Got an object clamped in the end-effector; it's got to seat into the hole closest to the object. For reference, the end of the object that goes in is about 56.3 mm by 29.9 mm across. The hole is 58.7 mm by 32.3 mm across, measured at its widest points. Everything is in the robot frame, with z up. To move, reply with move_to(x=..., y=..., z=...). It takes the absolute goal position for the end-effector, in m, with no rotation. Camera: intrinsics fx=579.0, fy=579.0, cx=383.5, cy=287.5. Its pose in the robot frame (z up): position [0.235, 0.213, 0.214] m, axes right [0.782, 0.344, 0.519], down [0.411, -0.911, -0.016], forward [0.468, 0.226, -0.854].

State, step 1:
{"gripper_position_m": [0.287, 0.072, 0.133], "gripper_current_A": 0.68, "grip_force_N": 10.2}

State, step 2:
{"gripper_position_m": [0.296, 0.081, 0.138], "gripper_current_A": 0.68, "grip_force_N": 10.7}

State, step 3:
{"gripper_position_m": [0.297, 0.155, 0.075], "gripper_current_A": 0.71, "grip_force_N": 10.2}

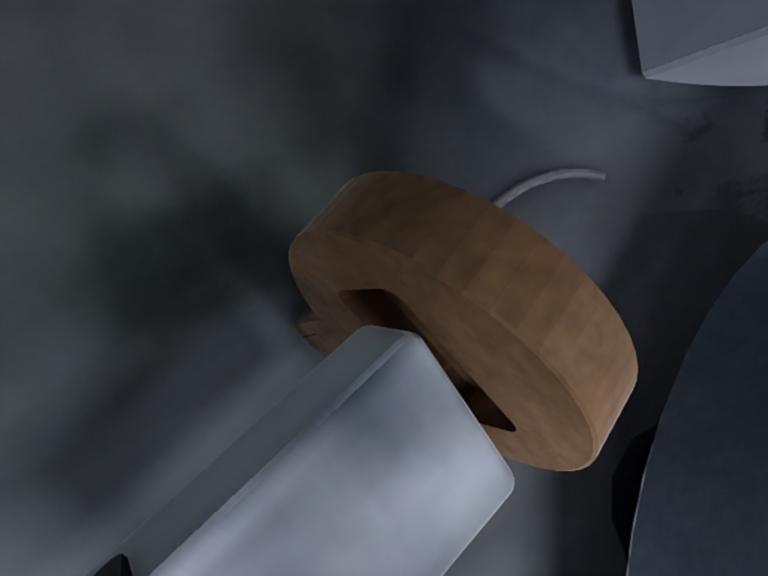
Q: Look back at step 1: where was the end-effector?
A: [0.287, 0.072, 0.133]
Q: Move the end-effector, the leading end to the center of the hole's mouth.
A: move_to(x=0.291, y=0.163, z=0.070)
